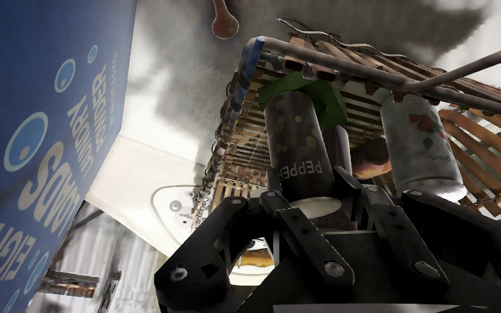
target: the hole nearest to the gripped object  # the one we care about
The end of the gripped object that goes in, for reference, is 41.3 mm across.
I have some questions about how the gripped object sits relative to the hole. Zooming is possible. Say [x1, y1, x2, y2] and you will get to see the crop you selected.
[170, 0, 420, 250]
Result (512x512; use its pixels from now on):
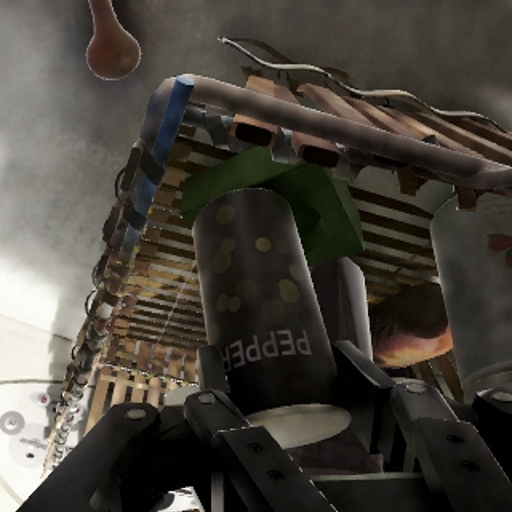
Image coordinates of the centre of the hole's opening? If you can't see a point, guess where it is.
(275, 233)
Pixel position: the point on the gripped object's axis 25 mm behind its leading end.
(251, 270)
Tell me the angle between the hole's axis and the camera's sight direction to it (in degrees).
47.3
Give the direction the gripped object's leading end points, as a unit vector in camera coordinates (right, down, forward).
[-0.09, -0.86, 0.50]
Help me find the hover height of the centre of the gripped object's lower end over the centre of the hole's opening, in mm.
9.1
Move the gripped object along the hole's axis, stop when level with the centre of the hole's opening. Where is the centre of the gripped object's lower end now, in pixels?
(241, 205)
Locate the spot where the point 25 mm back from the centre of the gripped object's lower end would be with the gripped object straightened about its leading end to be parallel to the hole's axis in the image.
(238, 268)
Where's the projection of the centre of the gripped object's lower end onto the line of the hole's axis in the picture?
(275, 248)
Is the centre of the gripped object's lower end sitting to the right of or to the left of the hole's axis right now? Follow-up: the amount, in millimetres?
14.8 mm left
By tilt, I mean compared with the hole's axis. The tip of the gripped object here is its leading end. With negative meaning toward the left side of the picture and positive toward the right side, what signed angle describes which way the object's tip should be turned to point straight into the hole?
+11.7°
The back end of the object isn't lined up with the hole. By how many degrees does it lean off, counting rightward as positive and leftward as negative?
+11.7°
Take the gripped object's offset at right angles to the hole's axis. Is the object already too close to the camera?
Yes
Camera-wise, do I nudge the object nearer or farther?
farther
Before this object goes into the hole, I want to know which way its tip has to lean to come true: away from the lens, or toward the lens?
Away from the lens
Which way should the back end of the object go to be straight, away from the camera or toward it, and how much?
Toward the camera, 3.4 degrees.
